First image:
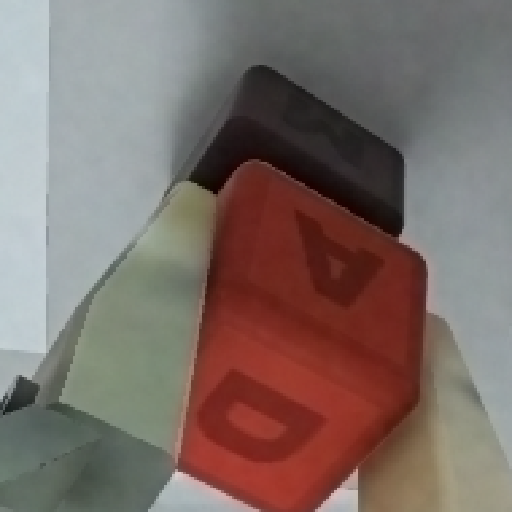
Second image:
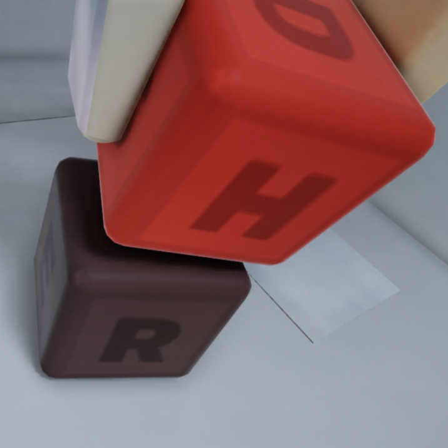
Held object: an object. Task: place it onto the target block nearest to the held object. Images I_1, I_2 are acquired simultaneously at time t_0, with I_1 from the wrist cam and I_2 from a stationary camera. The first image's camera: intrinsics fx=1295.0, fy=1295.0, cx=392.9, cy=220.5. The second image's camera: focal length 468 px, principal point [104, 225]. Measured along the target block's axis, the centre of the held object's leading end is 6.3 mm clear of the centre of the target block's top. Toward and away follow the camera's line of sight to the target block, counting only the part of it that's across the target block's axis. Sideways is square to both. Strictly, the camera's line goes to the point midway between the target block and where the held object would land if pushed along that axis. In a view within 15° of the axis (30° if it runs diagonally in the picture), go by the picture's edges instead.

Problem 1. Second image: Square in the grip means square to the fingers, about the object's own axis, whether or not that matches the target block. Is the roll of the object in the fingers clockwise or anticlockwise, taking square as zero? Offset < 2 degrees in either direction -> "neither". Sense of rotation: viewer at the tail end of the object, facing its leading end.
neither
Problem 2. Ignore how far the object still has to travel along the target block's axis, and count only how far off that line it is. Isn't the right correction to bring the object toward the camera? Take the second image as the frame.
Yes
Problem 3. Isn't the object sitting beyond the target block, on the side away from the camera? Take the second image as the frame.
Yes
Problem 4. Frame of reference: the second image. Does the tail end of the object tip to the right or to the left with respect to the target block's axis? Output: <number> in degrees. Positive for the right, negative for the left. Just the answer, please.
+9.4
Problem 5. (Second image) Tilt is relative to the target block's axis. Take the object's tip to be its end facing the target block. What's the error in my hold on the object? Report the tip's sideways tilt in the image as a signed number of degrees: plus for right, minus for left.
-9.4°
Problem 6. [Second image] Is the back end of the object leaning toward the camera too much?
Yes
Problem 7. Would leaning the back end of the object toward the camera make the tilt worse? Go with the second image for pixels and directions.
Yes
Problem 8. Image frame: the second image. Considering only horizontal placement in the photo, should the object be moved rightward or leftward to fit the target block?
It should be moved leftward.
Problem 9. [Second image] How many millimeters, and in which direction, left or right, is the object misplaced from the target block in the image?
2 mm, right
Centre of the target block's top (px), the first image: [266, 251]
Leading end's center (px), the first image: [287, 271]
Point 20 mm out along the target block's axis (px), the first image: [253, 307]
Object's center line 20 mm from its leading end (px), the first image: [270, 354]
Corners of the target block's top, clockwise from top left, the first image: [234, 121], [404, 228], [296, 371], [132, 274]
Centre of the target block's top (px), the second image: [152, 212]
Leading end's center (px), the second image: [178, 183]
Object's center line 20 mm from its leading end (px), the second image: [240, 103]
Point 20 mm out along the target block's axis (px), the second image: [192, 123]
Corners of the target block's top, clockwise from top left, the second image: [62, 151], [203, 169], [257, 284], [78, 274]
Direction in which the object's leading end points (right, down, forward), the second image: [-0.35, 0.55, 0.76]
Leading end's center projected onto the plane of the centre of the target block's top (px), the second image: [167, 208]
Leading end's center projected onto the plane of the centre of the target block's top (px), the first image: [290, 254]
